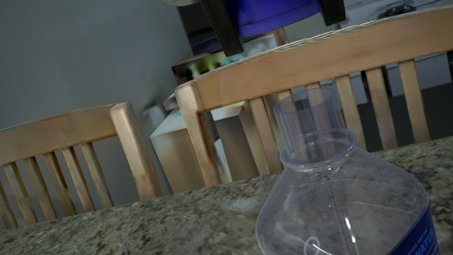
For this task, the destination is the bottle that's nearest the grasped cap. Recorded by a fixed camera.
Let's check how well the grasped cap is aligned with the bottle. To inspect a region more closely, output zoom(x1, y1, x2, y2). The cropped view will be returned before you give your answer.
zoom(200, 0, 390, 190)
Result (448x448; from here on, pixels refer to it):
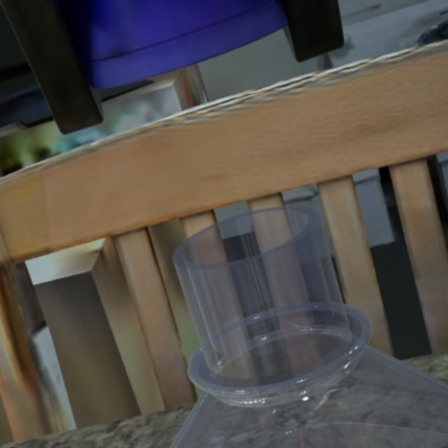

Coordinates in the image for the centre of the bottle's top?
[244, 236]

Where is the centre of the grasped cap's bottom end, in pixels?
[190, 53]

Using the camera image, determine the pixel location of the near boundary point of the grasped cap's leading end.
[193, 64]

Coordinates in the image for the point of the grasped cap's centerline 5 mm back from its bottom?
[180, 20]

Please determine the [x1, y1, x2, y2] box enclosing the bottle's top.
[171, 205, 320, 269]

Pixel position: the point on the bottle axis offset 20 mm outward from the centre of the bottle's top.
[210, 123]

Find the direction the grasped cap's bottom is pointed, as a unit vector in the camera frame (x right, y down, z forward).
[0.32, 0.90, 0.28]

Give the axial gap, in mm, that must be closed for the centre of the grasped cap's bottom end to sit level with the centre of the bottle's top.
33.0 mm

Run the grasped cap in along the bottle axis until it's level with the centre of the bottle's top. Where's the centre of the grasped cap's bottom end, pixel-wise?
[250, 253]

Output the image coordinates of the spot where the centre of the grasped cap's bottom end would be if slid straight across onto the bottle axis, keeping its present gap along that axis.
[187, 44]

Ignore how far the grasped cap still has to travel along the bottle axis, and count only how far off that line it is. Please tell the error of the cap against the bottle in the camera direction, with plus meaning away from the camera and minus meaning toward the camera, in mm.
-9.4 mm

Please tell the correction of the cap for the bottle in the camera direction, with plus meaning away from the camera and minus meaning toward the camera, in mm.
+9.4 mm

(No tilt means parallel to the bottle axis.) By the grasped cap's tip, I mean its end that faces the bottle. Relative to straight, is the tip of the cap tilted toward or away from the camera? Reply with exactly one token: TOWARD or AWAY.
TOWARD

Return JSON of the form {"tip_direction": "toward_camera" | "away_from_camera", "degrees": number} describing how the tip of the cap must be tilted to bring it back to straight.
{"tip_direction": "away_from_camera", "degrees": 2}

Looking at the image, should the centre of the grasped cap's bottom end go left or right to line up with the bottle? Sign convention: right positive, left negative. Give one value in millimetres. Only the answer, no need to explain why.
-0.1

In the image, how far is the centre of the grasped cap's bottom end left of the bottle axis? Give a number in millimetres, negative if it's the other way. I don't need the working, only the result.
-0.1
